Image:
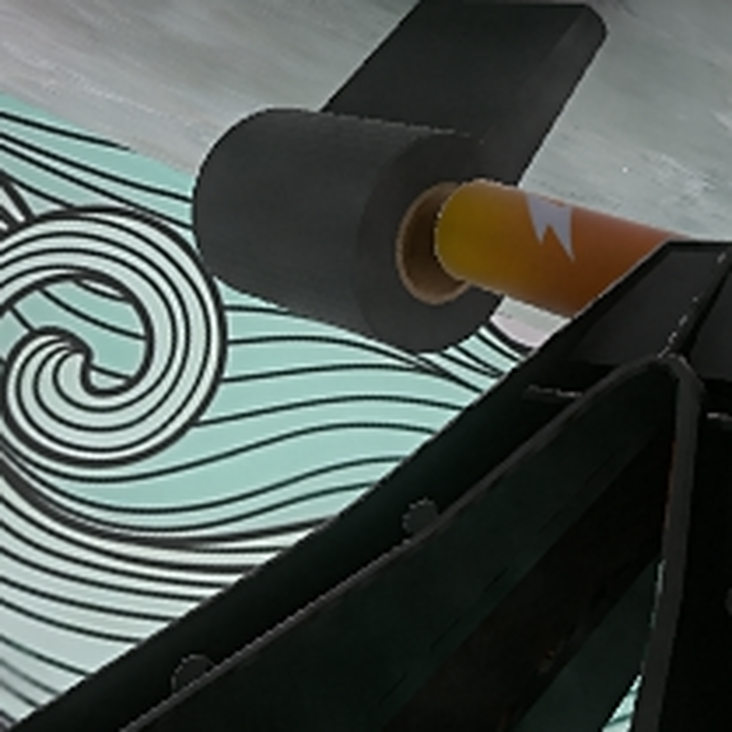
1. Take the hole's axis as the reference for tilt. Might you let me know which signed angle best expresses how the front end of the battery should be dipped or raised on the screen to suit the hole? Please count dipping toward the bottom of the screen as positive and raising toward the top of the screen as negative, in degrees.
+3.4°

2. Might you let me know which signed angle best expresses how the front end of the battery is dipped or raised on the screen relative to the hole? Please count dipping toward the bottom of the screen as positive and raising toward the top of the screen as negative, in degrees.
-3.4°

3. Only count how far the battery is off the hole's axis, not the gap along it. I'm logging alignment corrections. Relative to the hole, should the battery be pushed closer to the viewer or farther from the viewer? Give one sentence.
It should be pushed farther from the viewer.

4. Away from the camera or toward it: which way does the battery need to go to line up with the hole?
away

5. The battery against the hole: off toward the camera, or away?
toward the camera

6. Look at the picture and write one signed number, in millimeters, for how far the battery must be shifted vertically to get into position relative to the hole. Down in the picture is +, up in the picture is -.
+2 mm

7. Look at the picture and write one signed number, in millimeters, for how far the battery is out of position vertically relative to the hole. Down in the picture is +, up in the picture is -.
-2 mm

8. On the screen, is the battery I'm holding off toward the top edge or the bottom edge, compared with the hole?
top
